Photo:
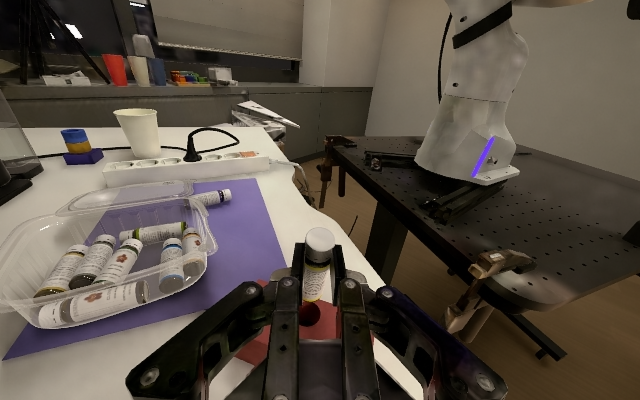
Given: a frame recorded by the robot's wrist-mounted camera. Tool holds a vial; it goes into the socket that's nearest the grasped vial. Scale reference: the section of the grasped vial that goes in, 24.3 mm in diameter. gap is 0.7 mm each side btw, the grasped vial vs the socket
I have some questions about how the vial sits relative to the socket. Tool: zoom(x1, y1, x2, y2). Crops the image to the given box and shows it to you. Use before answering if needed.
zoom(250, 180, 410, 340)
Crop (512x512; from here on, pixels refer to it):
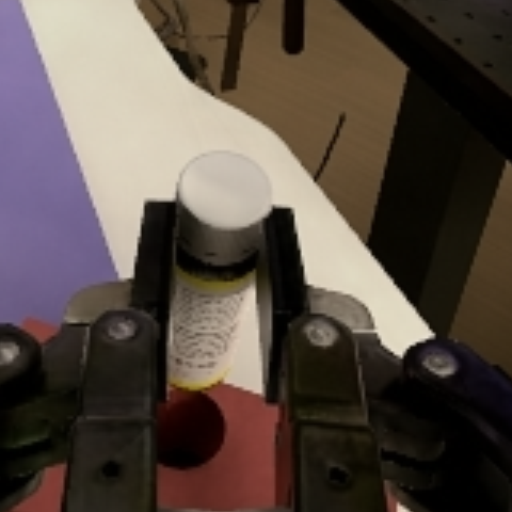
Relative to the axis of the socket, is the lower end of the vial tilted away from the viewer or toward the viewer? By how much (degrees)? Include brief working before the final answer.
If it were straight, the vial would be seen about 40° from end-on
It's seen about 26° from end-on
Its tail end leans 40 - 26 = 14° toward the viewer, so its lower end points away from the viewer
So: away, 14°
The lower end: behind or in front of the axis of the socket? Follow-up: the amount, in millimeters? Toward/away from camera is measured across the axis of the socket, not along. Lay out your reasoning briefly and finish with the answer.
Lower end at (191, 352), socket at (182, 426)
Gap along the axis ≈ 19.9 mm
Pushed straight in, it lands at (187, 397)
Its miss has a component of 29.2 px away from the viewer
Scale that way ≈ 3.03 px/mm
Offset = 29.2 / 3.03 = 9.6 mm
So: behind, 9.6 mm
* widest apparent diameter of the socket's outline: 88 px
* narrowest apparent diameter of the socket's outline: 81 px
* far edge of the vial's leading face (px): (195, 314)
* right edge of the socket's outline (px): (226, 430)
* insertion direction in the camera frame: [-0.08, 0.87, 0.49]
